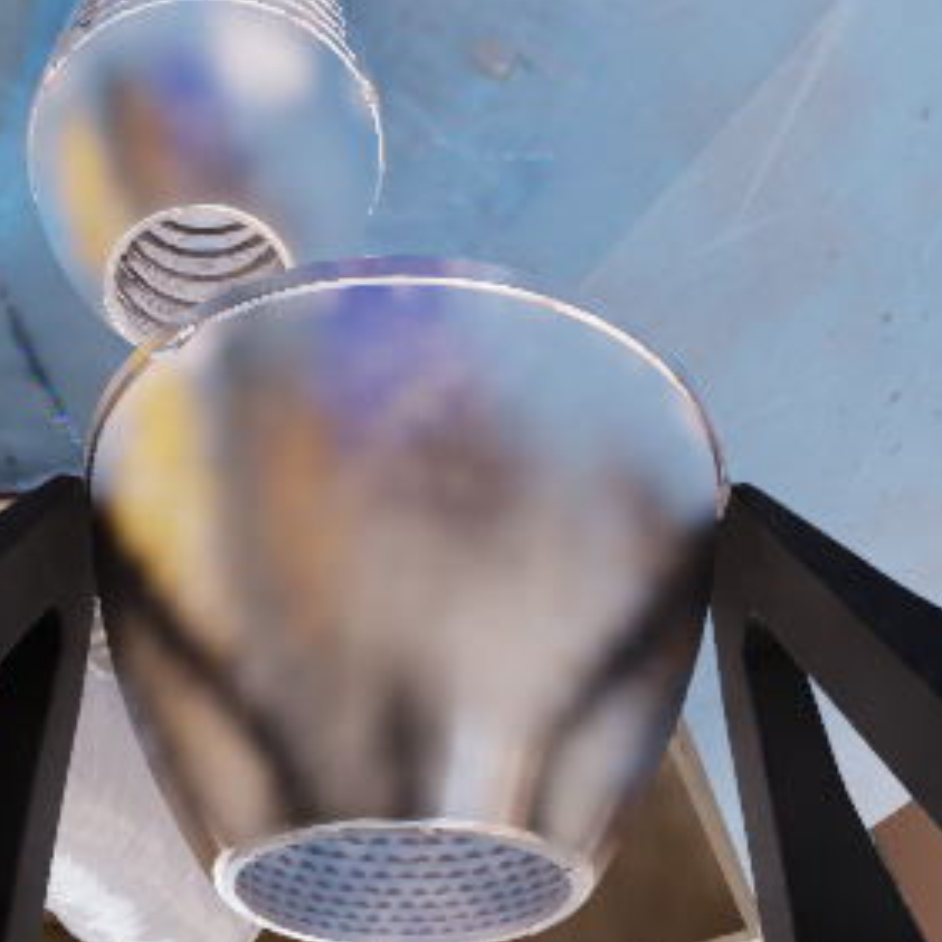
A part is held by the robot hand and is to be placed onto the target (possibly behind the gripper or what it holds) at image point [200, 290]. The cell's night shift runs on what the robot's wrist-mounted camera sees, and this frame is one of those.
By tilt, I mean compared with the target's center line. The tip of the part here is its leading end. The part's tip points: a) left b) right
b

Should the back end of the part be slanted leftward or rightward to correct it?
It should be slanted rightward.

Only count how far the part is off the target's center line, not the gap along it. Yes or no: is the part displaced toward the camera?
Yes

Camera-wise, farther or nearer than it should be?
Nearer

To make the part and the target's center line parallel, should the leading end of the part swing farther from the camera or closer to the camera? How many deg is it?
farther, 1 degree
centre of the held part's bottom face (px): (404, 517)

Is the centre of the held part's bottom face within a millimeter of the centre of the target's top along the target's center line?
no
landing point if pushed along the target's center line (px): (347, 226)
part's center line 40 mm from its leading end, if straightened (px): (474, 840)
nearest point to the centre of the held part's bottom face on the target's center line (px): (200, 592)
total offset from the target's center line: 26.0 mm
